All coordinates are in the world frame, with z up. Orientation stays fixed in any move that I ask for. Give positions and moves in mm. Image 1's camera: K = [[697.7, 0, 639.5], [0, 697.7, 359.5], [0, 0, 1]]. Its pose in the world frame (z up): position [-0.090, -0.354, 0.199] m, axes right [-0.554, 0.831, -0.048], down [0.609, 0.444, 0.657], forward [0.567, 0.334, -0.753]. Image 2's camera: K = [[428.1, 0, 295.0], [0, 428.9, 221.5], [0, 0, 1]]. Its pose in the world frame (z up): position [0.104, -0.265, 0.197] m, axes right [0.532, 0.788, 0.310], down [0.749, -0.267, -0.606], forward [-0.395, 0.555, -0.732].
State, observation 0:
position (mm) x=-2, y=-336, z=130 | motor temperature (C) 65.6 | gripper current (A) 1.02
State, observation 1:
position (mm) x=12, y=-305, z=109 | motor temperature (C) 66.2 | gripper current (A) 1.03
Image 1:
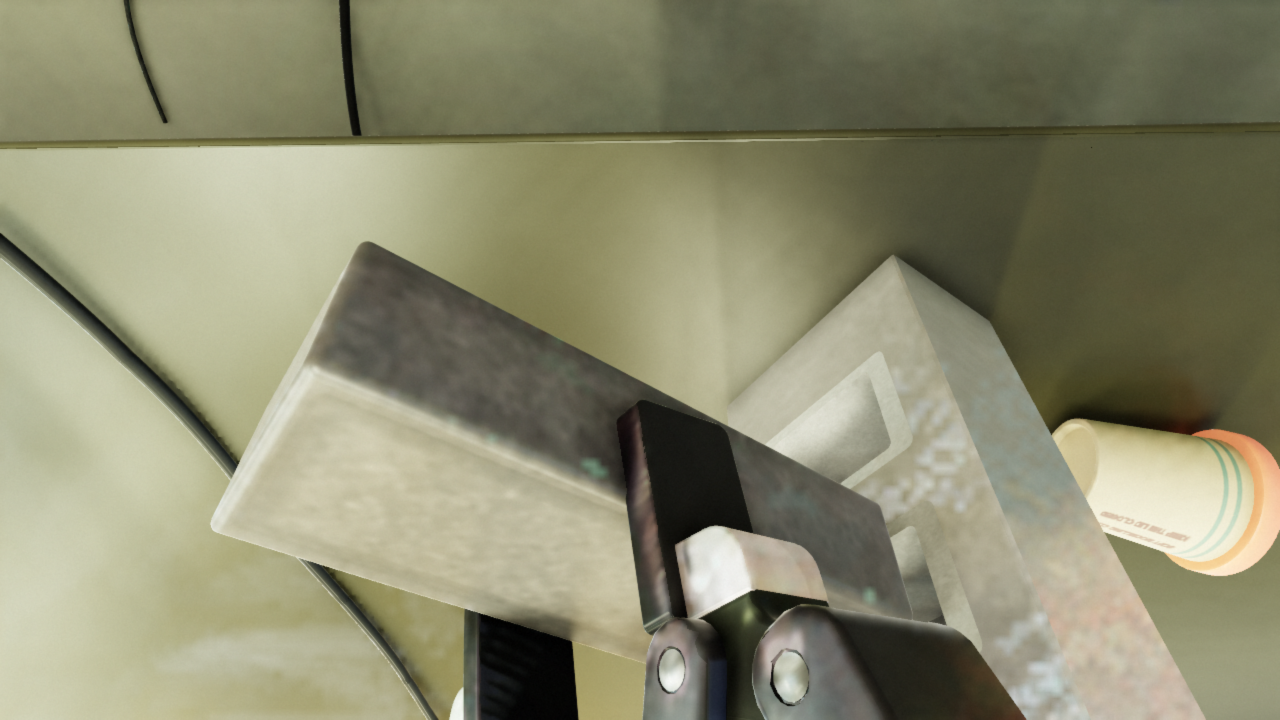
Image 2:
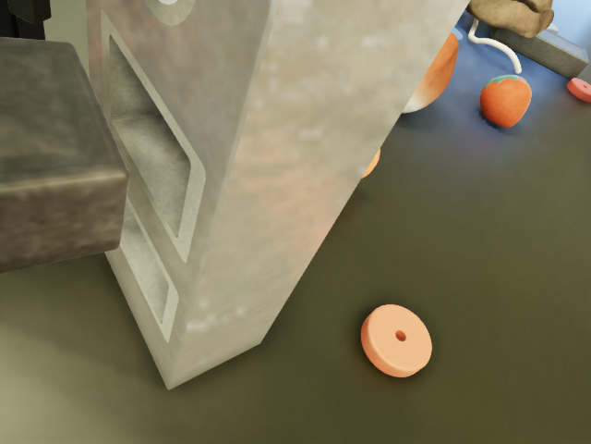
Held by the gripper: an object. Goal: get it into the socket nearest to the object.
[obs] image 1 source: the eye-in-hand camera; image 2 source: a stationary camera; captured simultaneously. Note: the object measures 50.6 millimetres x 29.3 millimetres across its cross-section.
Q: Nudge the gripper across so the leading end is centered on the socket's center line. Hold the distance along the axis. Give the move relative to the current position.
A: x=1, y=0, z=2
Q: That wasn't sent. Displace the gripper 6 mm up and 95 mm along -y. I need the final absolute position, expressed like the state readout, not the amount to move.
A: x=12, y=-400, z=115
